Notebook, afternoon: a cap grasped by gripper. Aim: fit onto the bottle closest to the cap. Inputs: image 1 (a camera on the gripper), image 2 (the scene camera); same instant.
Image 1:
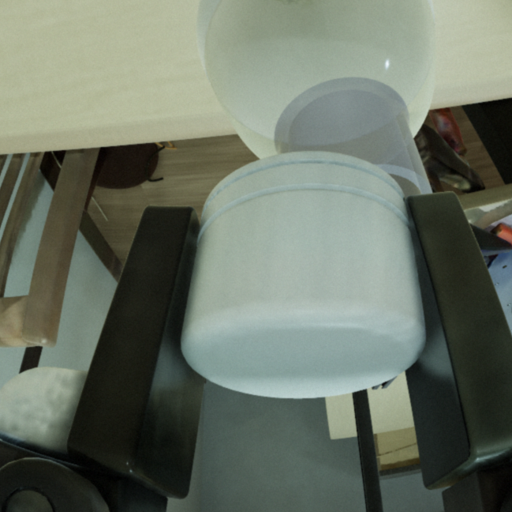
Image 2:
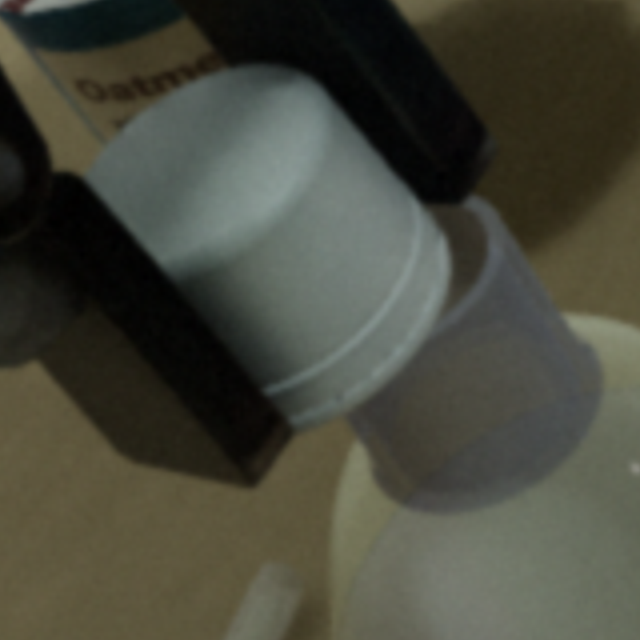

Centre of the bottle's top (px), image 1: (359, 219)
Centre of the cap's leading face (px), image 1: (304, 225)
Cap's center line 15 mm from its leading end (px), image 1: (307, 310)
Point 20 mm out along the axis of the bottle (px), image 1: (382, 332)
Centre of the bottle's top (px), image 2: (390, 274)
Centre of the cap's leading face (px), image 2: (317, 321)
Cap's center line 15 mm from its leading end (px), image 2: (242, 222)
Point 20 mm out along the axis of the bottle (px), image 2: (305, 133)
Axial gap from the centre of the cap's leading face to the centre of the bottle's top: 1.8 mm
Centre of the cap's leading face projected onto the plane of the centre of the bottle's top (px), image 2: (324, 333)
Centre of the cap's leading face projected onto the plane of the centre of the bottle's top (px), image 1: (303, 216)
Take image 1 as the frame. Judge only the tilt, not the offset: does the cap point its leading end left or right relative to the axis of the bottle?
Right
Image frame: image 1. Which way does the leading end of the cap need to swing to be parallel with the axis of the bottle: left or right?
Left
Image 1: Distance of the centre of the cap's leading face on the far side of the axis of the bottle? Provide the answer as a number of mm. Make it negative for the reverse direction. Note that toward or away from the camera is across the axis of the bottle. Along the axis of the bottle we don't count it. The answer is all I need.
-3.3
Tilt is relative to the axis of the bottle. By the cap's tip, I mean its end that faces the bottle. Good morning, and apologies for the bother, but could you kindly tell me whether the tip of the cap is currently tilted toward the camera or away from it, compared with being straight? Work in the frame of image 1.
Away
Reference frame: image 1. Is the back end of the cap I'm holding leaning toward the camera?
Yes.
